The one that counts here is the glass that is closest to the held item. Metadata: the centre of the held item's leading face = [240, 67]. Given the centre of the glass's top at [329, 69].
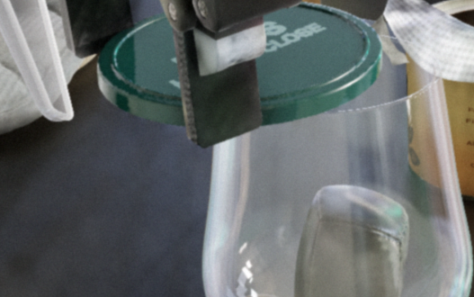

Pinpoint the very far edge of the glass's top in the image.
[324, 30]
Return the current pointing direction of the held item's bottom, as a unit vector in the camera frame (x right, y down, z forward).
[0.04, 0.91, 0.42]
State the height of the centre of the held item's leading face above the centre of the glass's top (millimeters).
5.5 mm
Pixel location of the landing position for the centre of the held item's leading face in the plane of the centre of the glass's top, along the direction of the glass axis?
[241, 84]
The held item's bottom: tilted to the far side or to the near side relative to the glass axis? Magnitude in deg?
Far side, 2.3°
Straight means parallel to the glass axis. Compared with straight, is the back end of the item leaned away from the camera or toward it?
Toward the camera
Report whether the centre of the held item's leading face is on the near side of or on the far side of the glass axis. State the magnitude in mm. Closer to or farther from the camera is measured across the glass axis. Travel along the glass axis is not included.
Near side, 8.3 mm
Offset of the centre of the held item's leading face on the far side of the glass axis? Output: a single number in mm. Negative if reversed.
-8.3
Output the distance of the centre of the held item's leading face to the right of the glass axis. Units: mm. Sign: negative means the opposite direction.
-28.0
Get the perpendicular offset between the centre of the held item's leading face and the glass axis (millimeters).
29.3 mm
